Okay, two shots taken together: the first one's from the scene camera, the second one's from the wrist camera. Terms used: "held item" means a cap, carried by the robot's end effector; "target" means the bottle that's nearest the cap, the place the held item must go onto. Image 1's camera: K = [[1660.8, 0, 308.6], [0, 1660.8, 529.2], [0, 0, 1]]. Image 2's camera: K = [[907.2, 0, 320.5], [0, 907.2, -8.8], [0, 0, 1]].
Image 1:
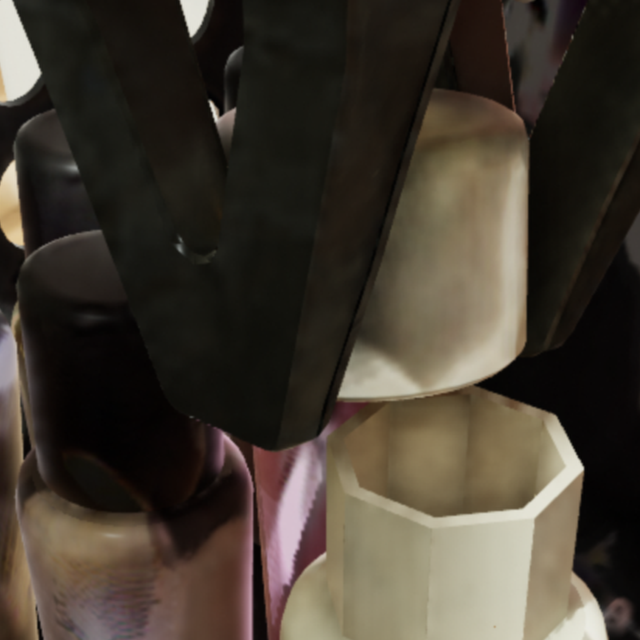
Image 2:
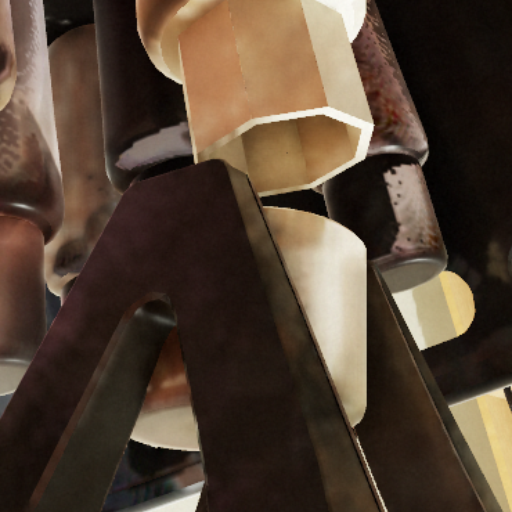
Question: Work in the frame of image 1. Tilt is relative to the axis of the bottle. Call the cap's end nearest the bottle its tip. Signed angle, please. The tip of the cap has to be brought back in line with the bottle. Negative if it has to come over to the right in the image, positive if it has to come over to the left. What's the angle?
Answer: 2°

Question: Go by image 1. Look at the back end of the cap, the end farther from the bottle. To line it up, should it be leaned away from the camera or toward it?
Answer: Toward it

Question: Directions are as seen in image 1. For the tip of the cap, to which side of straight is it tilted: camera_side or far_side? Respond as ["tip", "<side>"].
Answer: ["tip", "camera_side"]

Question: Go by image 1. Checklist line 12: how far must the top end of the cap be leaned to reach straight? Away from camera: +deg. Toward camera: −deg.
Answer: -12°

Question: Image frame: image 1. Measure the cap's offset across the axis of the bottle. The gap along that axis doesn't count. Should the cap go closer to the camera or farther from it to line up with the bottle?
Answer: Closer

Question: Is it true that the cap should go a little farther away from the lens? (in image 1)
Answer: No

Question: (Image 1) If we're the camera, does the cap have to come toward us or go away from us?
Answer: toward us

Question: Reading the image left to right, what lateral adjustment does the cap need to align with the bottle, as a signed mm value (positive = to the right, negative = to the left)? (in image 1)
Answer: +7.8 mm

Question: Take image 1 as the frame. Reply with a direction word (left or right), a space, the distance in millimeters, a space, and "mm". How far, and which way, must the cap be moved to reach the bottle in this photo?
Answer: right 7.8 mm
